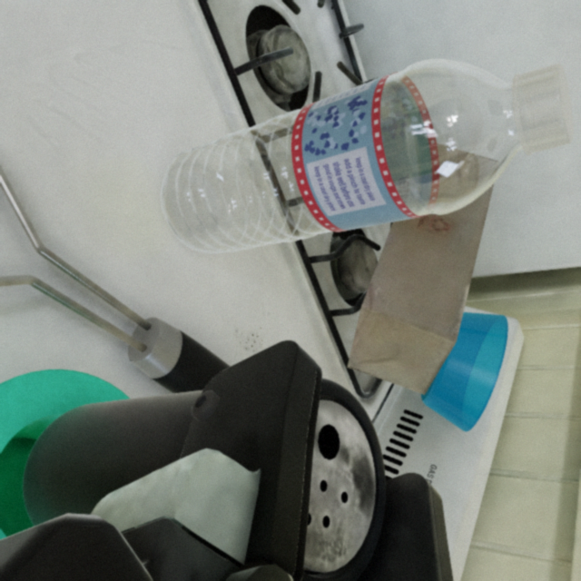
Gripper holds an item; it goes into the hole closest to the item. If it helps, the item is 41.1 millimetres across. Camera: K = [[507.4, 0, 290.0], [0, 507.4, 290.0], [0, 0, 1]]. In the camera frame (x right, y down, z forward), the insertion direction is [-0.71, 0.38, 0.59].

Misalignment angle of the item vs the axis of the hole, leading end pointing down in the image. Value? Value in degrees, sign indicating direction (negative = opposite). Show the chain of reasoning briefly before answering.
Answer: Leading end at (92, 473)
50 mm back along its center line: (190, 476)
If it were straight, that would be at (192, 437)
The difference has a component of 36.1 px down in the image
At about 4.3 px/mm, that's 36.1 / 4.3 = 8.4 mm
Its tail end leans asin(8.4 / 50) = 10° that way, so its leading end points up in the image
Final answer: -10
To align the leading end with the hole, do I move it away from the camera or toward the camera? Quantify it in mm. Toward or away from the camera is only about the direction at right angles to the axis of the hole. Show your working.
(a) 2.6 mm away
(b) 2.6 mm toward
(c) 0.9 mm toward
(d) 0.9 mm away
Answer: Leading end at (92, 473), hole at (64, 481)
Gap along the axis ≈ 12.7 mm
Pushed straight in, it lands at (73, 480)
Its miss has a component of 8.4 px away from the camera
Scale that way ≈ 3.25 px/mm
Offset = 8.4 / 3.25 = 2.6 mm
Final answer: b
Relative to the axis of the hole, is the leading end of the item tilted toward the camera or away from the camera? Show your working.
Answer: Leading end at (92, 473)
50 mm back along its center line: (190, 476)
If it were straight, that would be at (192, 437)
The difference has a component of 10.5 px toward the camera
At about 3.47 px/mm, that's 10.5 / 3.47 = 3.0 mm
Its tail end leans asin(3.0 / 50) = 3° that way, so its leading end points away from the camera
Final answer: away
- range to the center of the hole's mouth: 18.3 cm
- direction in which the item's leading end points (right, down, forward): [-0.72, 0.22, 0.66]
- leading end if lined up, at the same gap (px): (84, 474)
